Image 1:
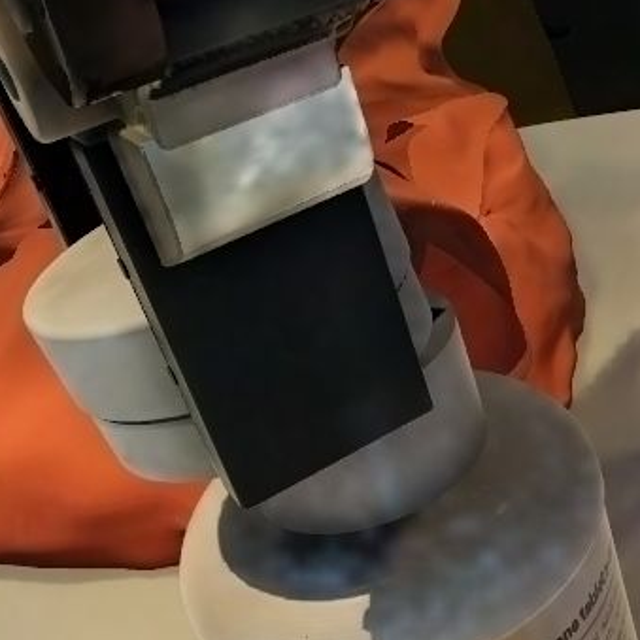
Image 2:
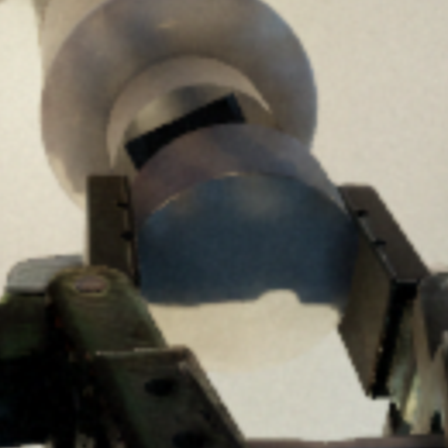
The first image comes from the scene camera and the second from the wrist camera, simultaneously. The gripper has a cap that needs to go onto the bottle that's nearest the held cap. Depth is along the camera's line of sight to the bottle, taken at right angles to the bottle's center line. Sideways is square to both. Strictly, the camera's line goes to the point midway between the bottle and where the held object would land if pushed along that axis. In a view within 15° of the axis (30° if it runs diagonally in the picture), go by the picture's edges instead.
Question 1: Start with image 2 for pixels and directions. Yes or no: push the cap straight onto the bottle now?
No. Tilt the cap's back end 5 degrees right and 3 degrees to the near side, pivoting on its leading end. Shift the cap 10 mm to the near side. Then guide it straight on.

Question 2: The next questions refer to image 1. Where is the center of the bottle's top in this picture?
[332, 347]

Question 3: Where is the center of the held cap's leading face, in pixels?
[275, 371]

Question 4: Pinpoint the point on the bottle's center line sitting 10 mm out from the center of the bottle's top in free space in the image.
[306, 276]

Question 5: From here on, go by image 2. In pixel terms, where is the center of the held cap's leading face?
[229, 221]

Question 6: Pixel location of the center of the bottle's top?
[201, 168]

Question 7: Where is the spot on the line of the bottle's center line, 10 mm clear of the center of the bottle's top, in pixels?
[211, 191]

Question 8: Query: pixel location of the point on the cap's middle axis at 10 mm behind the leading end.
[236, 251]

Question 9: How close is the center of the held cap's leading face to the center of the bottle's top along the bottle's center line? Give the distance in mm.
3 mm

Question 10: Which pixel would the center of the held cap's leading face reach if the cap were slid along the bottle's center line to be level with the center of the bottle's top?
[226, 213]

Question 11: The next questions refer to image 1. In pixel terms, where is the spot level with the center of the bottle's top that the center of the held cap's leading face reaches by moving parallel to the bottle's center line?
[284, 394]

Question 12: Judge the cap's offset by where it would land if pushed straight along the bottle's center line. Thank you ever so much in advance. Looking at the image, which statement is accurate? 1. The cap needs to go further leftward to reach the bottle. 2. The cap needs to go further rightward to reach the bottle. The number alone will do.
2

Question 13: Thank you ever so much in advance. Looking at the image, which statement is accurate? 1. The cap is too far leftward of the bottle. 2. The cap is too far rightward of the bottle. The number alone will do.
1
